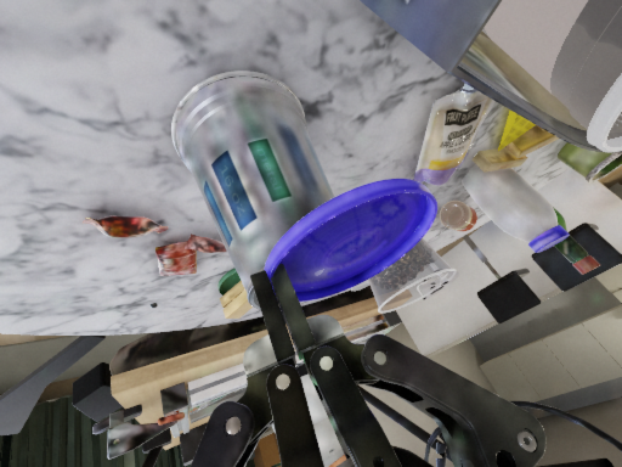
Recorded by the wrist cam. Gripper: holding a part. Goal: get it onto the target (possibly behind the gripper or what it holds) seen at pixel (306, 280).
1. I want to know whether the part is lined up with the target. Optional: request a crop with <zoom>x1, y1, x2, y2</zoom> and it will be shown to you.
<zoom>190, 0, 570, 380</zoom>
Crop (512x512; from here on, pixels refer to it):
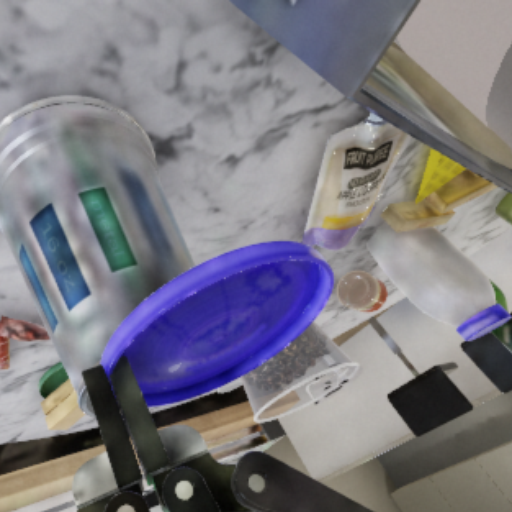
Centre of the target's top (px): [157, 379]
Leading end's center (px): [214, 330]
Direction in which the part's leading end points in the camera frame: [-0.39, -0.78, 0.49]
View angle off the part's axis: 66°
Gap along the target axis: 0.8 mm
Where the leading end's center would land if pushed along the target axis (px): [213, 328]
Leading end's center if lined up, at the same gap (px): [158, 380]
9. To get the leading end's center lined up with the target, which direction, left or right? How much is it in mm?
Left, 27.9 mm
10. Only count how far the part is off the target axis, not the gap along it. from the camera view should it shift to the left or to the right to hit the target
to the left
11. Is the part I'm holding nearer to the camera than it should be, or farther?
It's nearer than it should be.
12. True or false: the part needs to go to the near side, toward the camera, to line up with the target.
False
